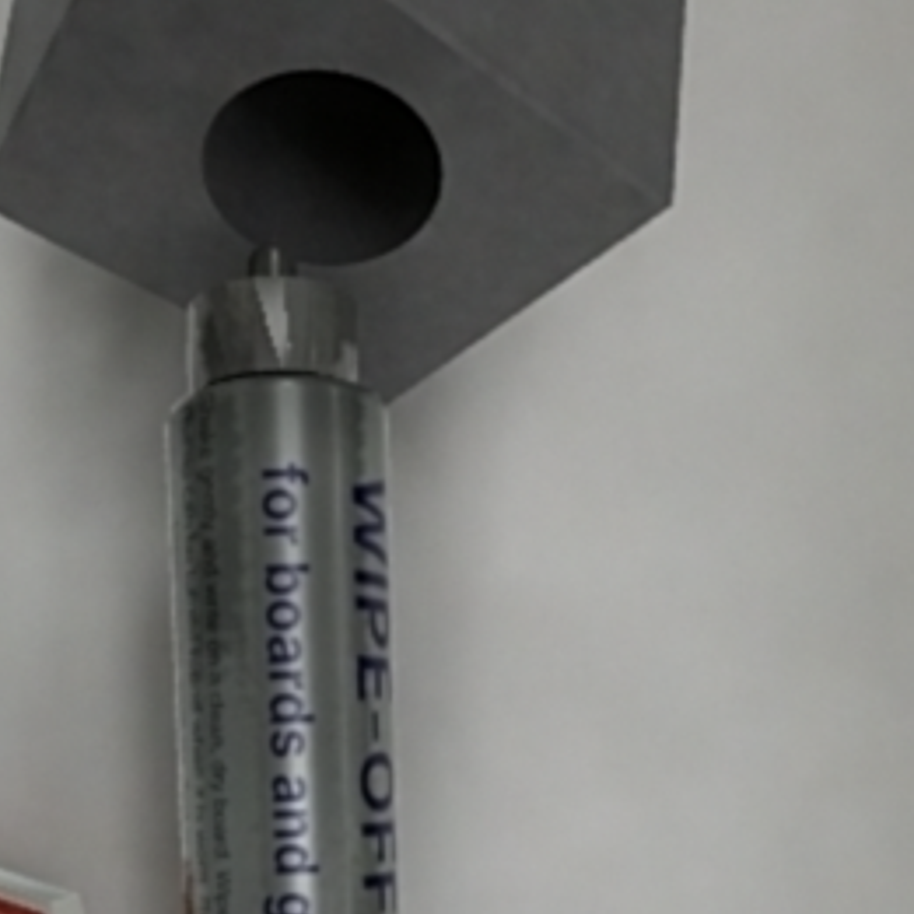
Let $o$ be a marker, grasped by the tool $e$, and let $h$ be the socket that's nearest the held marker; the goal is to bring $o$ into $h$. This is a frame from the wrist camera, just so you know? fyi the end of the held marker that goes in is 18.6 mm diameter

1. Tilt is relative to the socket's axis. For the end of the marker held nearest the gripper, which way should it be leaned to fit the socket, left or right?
left
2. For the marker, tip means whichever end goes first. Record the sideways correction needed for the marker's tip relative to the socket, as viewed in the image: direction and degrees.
Right, 9.8°
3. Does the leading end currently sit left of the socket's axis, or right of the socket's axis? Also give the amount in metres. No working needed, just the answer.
left, 0.0033 m
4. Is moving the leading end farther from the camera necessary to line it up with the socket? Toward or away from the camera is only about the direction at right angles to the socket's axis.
no
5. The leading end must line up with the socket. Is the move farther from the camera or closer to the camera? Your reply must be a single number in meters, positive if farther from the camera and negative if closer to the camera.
-0.0039
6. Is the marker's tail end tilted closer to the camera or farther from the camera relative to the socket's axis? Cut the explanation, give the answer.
farther
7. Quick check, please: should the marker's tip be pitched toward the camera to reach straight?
No
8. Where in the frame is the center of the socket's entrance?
[320, 178]
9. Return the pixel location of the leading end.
[271, 242]
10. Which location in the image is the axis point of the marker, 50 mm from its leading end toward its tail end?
[291, 845]
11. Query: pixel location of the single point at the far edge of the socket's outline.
[307, 264]
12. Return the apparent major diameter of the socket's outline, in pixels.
242 px
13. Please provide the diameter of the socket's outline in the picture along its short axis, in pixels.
194 px
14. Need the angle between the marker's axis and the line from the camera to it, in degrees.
64.0°
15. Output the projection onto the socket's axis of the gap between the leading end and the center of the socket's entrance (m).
0.0031 m
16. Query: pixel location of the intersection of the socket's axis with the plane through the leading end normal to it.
[316, 213]
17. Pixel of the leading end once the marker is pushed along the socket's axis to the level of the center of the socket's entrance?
[276, 209]
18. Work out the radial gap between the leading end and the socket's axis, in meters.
0.0051 m
